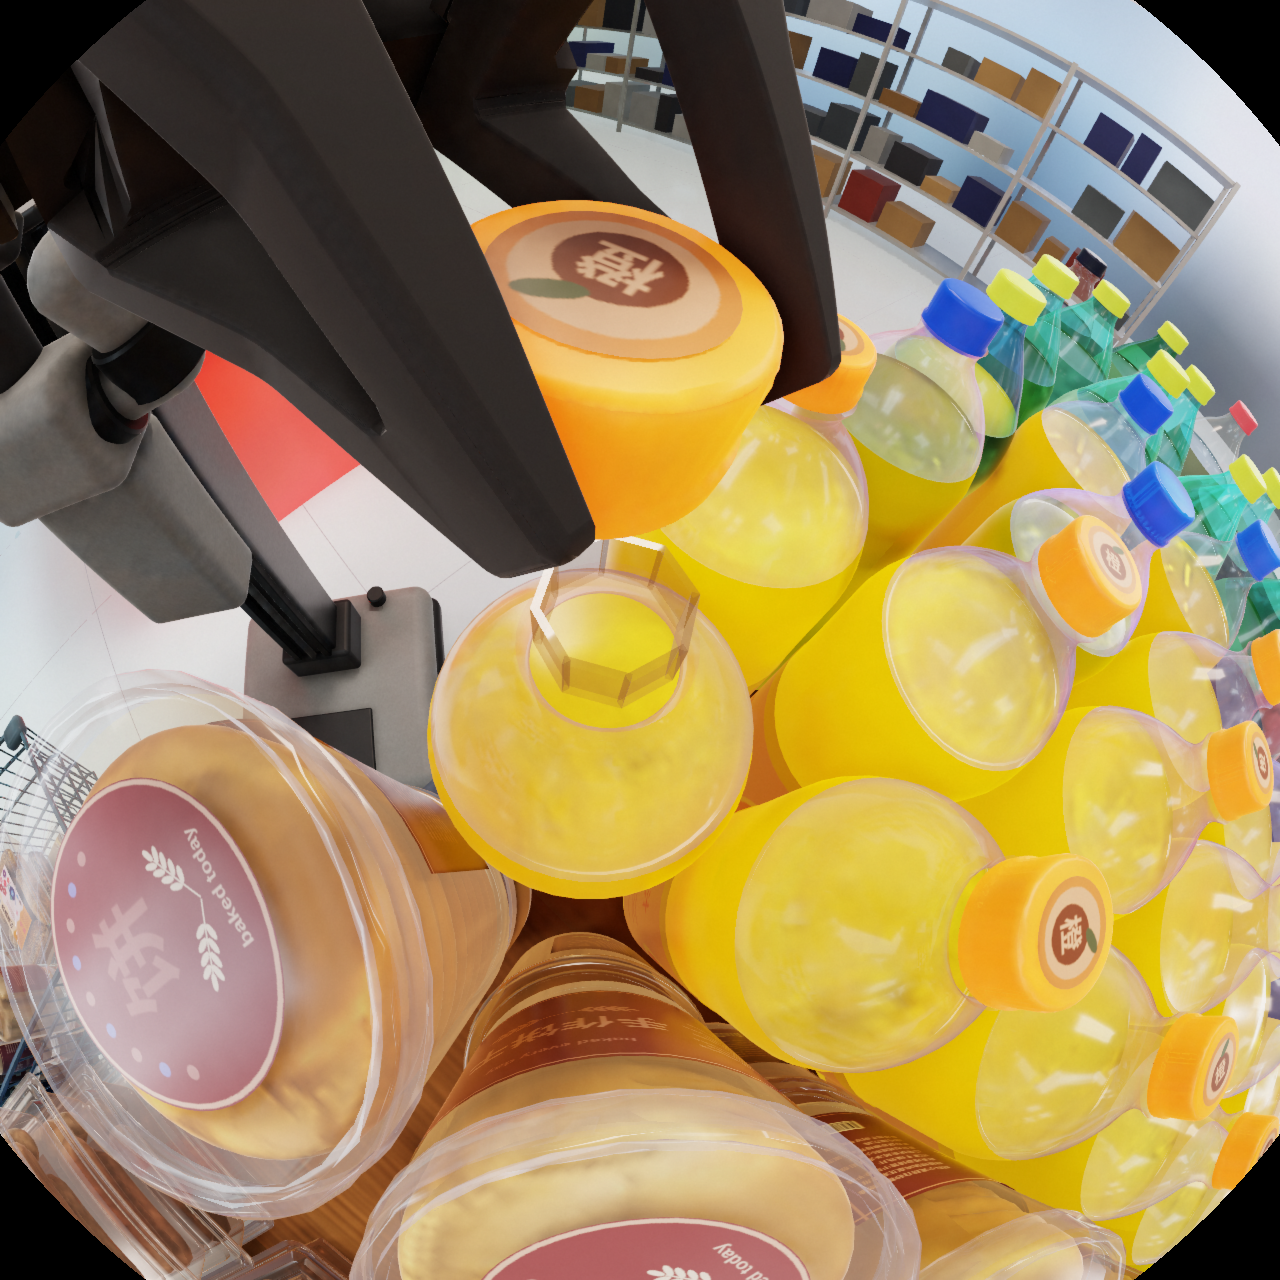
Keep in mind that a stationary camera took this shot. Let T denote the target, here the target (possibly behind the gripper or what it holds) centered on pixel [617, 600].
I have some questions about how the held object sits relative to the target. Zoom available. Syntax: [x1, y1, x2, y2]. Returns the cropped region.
[60, 120, 810, 870]
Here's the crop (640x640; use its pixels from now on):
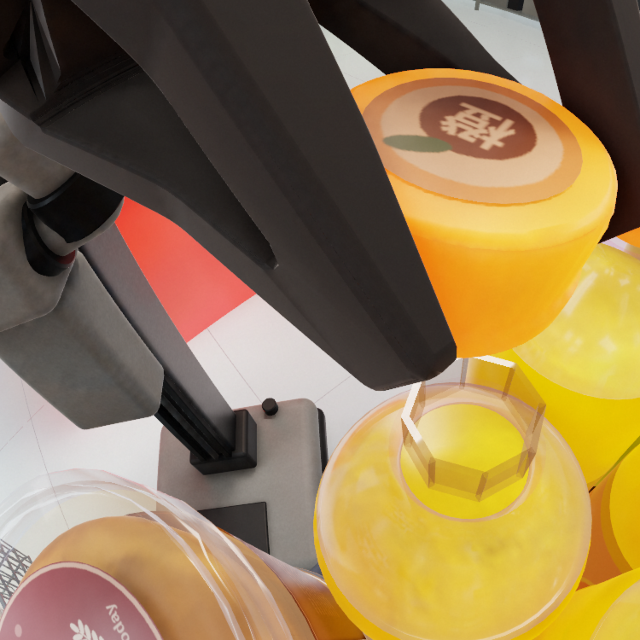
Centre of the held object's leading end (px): (445, 242)
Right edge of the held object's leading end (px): (572, 271)
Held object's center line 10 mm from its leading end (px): (461, 179)
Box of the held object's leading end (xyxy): [309, 160, 572, 358]
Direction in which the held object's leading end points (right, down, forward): [-0.24, 0.31, 0.92]
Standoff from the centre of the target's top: 35.8 mm
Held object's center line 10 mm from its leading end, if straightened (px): (451, 172)
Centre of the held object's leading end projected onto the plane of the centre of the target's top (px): (436, 392)
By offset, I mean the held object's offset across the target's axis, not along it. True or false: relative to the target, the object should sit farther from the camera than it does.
False
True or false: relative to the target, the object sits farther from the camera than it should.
True
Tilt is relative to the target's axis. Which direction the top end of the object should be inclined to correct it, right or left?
It should be inclined to the left.
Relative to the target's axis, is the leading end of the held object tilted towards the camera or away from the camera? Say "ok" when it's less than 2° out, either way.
Away
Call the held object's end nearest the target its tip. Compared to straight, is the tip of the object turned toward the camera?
No
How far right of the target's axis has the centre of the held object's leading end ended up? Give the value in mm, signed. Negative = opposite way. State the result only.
-7.2
